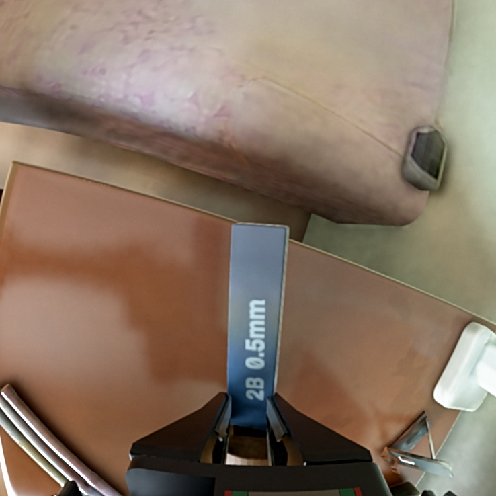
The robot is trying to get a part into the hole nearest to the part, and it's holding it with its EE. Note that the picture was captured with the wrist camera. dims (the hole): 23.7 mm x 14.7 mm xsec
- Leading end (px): (250, 420)
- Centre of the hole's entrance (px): (253, 428)
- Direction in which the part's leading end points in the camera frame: [-0.06, 0.96, 0.27]
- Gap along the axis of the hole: 5.0 mm
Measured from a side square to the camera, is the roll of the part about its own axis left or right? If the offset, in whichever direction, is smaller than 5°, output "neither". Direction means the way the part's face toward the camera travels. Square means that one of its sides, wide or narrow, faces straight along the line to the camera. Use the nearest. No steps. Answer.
Left
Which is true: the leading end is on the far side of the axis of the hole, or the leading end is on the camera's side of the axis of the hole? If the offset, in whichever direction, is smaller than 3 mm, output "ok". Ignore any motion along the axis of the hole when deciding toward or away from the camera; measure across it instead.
ok
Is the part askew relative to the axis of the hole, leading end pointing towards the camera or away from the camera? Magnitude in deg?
Away, 1°
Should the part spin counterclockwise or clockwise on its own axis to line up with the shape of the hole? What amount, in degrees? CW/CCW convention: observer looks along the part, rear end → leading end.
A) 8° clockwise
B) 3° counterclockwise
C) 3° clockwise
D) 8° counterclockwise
D
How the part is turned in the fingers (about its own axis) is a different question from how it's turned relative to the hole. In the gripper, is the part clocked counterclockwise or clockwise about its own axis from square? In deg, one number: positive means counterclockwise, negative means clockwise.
-12
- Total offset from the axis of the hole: 2.0 mm
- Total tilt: 1°
